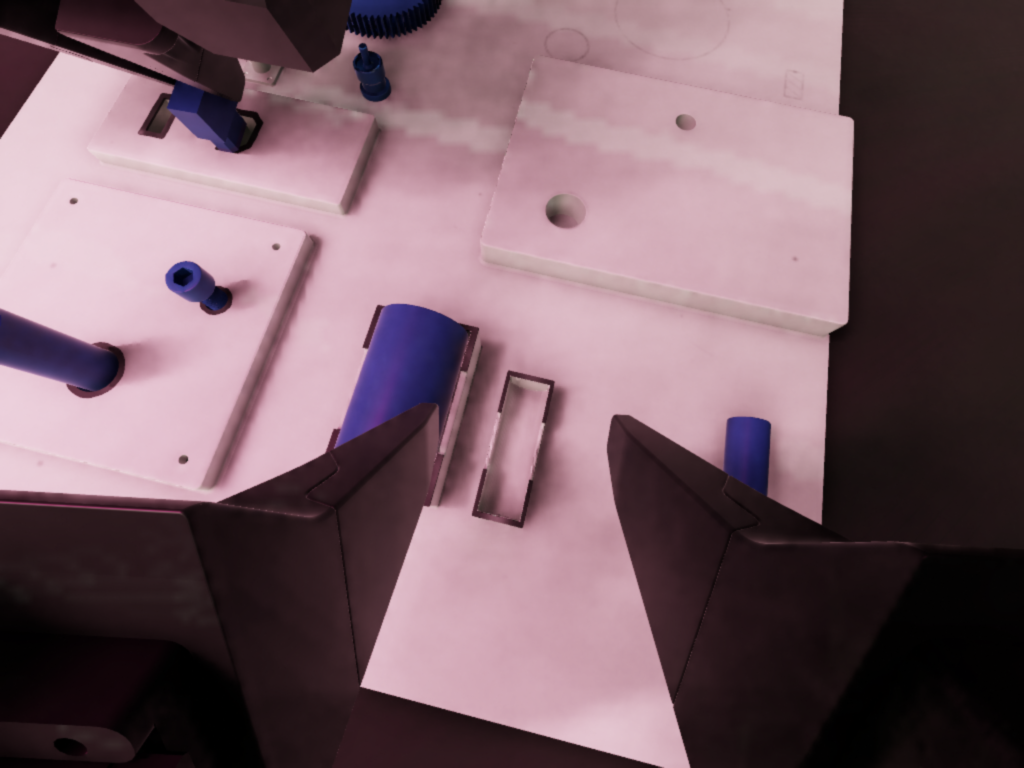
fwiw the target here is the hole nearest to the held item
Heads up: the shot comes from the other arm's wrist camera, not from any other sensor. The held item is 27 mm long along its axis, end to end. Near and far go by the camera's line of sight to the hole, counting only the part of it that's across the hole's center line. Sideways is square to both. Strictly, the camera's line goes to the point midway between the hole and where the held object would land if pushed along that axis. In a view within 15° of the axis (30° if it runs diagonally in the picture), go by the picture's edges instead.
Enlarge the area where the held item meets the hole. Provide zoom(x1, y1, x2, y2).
zoom(170, 40, 300, 170)
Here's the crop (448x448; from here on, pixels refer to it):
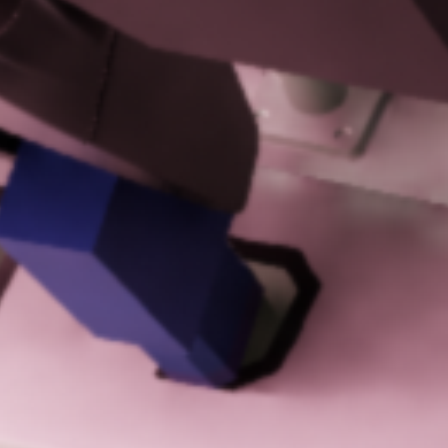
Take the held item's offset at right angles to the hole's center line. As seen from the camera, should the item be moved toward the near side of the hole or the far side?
far
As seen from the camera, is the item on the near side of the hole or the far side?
near
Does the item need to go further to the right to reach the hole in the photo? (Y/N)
Y
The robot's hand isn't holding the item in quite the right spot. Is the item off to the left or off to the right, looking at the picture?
It's off to the left.
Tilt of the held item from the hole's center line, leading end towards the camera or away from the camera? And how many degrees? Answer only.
4° away
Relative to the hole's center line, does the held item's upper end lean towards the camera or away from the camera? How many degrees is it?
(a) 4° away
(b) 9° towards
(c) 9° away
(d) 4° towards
d
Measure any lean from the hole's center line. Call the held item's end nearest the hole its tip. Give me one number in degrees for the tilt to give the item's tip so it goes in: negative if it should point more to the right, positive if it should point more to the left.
+6°
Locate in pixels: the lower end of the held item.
(221, 328)
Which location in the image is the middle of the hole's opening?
(244, 315)
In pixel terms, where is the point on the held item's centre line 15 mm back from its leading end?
(140, 239)
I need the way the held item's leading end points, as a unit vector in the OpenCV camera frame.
[0.02, 0.15, 0.99]
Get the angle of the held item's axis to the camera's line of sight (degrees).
47
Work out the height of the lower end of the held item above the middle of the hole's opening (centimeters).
0.2
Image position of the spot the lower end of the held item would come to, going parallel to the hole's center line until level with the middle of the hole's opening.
(231, 341)
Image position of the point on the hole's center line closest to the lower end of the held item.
(235, 302)
